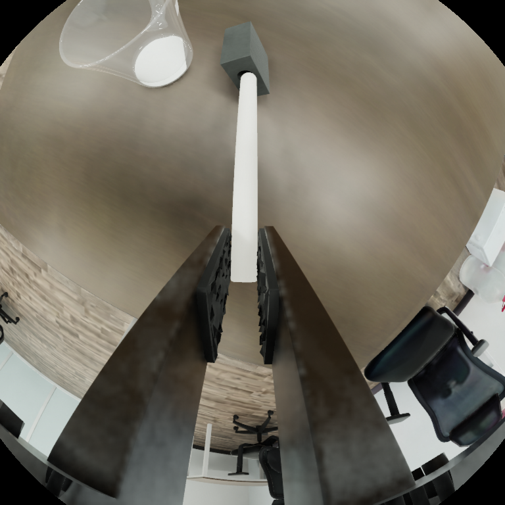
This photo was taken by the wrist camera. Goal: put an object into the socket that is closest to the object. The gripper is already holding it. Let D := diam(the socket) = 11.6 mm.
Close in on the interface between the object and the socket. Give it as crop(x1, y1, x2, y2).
crop(210, 30, 310, 130)
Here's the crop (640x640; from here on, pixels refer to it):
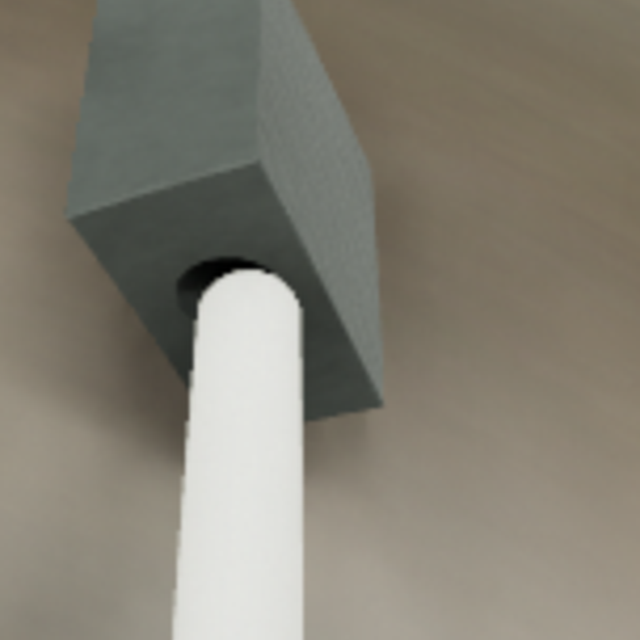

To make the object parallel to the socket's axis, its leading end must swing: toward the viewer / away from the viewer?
toward
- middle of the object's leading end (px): (249, 299)
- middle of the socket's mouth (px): (228, 293)
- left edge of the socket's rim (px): (174, 293)
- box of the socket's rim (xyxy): [174, 257, 282, 328]
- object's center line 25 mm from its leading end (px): (244, 431)
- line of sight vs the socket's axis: 43 deg
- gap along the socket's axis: 1.5 mm
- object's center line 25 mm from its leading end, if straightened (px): (247, 458)
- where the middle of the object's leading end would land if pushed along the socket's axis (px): (249, 291)
